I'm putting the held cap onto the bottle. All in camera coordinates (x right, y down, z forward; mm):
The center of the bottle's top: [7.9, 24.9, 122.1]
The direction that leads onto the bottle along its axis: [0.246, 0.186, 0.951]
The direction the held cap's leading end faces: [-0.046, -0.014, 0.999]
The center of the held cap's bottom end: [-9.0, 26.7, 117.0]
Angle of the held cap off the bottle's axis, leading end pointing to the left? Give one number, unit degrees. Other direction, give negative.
17
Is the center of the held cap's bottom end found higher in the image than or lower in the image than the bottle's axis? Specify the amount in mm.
2.7 mm lower
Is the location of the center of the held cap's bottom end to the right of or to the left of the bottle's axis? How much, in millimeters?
15.3 mm left
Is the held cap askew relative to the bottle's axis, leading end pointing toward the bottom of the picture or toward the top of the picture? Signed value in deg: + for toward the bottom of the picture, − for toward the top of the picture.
-12
